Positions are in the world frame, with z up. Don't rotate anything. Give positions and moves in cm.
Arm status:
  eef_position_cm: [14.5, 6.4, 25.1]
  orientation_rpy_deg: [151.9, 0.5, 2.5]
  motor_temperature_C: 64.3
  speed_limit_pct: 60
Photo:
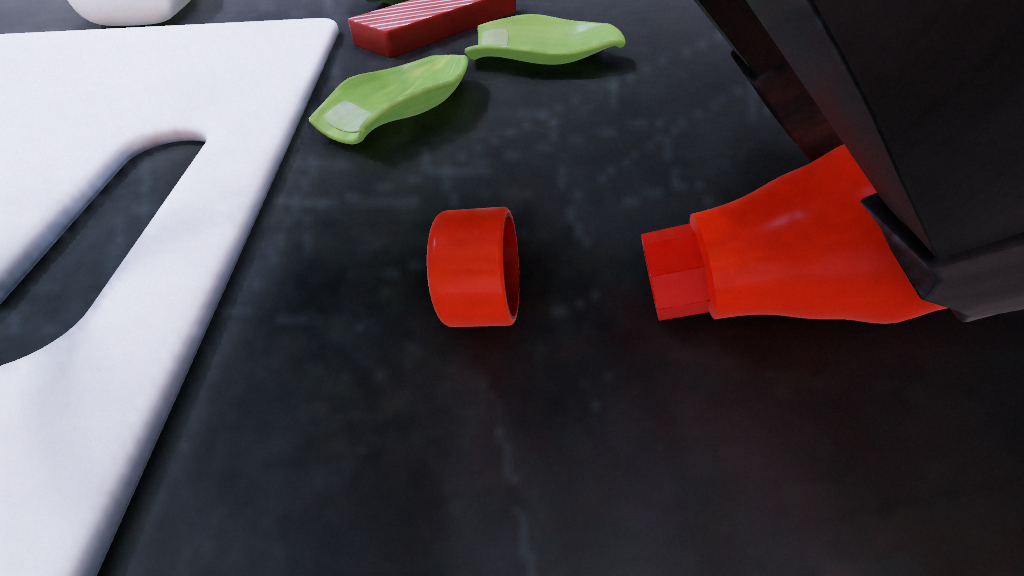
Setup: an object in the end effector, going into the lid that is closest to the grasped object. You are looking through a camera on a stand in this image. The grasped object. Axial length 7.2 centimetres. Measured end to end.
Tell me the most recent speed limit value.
60%

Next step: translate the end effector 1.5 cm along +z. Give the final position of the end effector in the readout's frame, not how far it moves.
[14.5, 6.4, 26.6]
